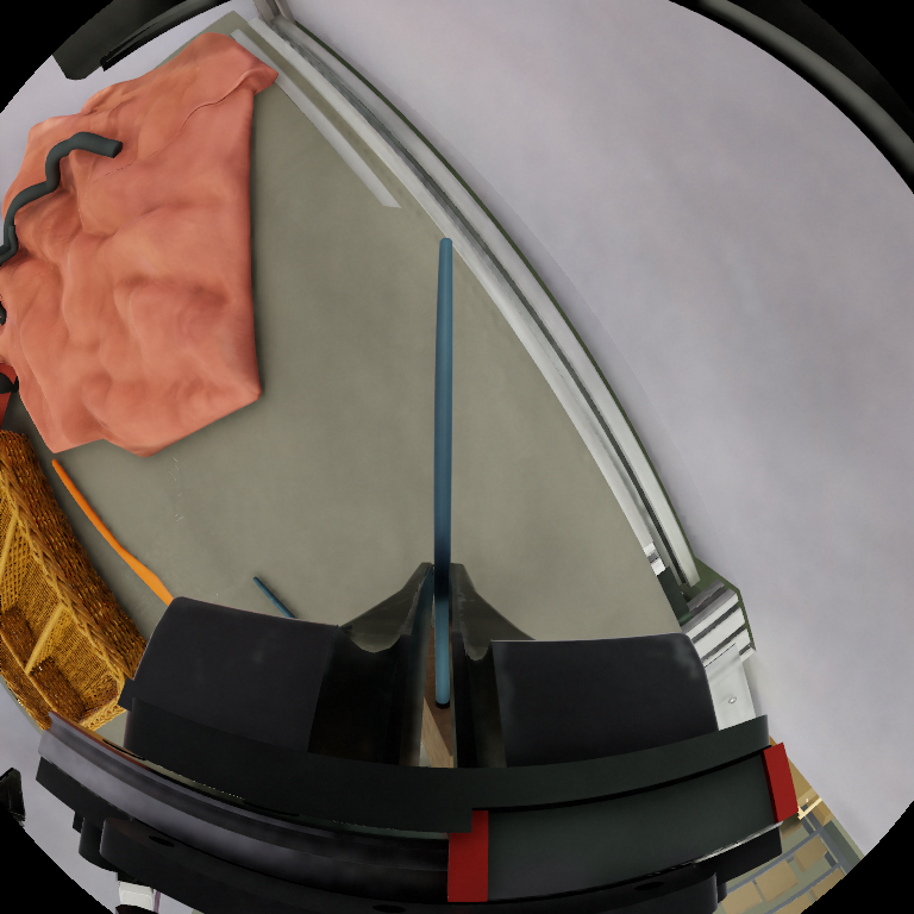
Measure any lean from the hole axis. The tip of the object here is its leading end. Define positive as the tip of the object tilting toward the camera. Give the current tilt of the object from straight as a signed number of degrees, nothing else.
-11.3
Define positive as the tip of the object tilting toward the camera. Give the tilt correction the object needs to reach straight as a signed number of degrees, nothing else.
11.3
